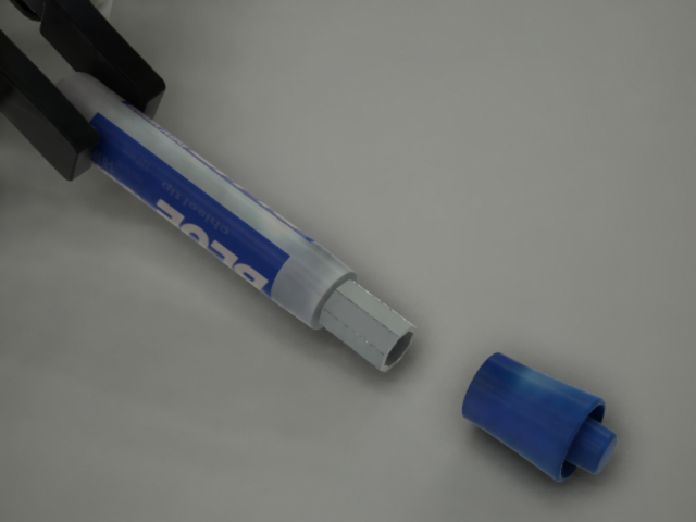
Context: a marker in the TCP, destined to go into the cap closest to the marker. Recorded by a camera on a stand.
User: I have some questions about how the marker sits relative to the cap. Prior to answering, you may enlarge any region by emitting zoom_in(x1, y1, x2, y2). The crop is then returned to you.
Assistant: zoom_in(210, 210, 500, 500)
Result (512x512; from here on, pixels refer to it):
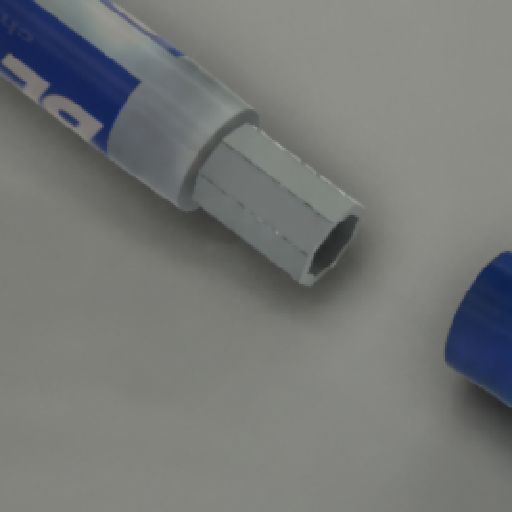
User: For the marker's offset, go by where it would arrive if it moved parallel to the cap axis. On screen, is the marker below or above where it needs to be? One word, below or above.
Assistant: below
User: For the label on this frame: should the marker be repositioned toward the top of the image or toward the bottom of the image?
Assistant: Top
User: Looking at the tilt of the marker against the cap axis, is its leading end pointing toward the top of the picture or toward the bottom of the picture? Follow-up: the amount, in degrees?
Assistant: down, 7°
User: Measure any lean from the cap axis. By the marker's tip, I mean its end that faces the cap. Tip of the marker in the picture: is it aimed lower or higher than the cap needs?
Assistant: lower
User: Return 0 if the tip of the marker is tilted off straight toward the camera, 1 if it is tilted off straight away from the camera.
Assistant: 1
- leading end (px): (333, 245)
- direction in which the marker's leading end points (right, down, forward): [0.76, 0.55, -0.35]
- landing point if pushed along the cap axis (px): (474, 325)
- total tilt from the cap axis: 10°
